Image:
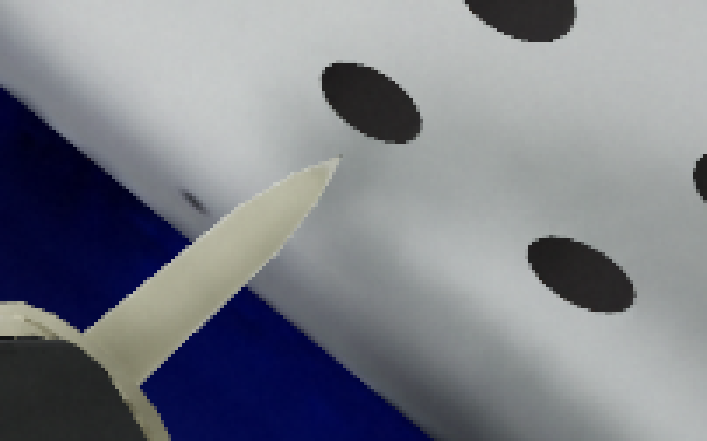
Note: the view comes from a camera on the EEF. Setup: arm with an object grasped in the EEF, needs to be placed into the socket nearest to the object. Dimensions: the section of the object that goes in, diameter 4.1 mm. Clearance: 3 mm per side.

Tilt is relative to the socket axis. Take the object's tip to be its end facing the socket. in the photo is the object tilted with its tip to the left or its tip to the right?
right
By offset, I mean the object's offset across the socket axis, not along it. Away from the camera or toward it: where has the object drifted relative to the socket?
Toward it
